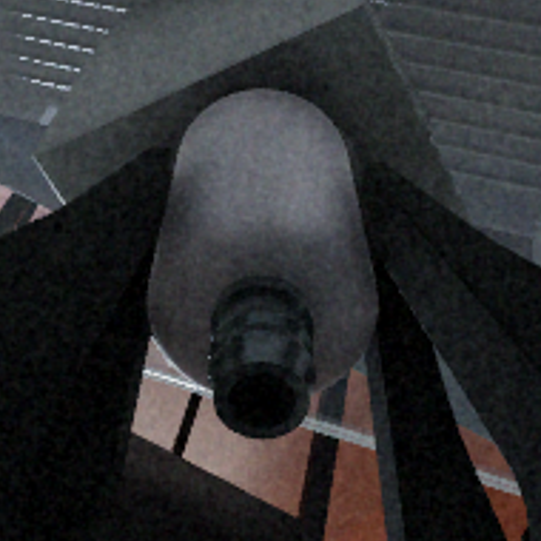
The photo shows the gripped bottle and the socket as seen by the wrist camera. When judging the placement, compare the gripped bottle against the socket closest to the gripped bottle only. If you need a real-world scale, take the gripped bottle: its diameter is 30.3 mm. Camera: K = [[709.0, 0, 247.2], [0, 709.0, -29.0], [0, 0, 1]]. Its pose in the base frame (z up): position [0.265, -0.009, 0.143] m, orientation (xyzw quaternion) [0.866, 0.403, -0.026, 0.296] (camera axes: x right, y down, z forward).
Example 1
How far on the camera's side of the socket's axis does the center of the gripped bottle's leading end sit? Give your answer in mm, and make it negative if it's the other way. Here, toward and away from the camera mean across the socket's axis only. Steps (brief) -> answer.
Leading end at (262, 163), socket at (271, 180)
Gap along the axis ≈ 1.2 mm
Pushed straight in, it lands at (262, 159)
Its miss has a component of 21.4 px toward the camera
Scale that way ≈ 4.85 px/mm
Offset = 21.4 / 4.85 = 4.4 mm
So: 4.4

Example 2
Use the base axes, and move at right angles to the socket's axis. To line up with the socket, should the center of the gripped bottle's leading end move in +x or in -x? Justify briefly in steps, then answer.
Move right ≈ 1.6 mm, along [0.65, 0.71, -0.28]
Move away from the camera ≈ 4.4 mm, along [0.76, -0.61, 0.24]
x: 1.6 × 0.65 + 4.4 × 0.76 = 4.4 mm
So: +x

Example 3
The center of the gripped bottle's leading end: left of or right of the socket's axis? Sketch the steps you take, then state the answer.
Leading end at (262, 163), socket at (271, 180)
Gap along the axis ≈ 1.2 mm
Pushed straight in, it lands at (262, 159)
Its miss has a component of 8.8 px left
Scale that way ≈ 5.48 px/mm
Offset = 8.8 / 5.48 = 1.6 mm
So: left

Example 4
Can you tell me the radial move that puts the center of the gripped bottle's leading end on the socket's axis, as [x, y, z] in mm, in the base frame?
[4.4, -1.5, 0.6]

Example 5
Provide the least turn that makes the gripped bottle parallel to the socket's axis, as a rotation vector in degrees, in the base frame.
[0, 1, 0]
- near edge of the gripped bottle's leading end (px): (260, 85)
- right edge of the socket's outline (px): (361, 179)
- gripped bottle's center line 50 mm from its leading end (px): (261, 397)
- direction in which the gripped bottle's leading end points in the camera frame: [0.02, -0.26, 0.96]
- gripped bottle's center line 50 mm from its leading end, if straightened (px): (265, 401)
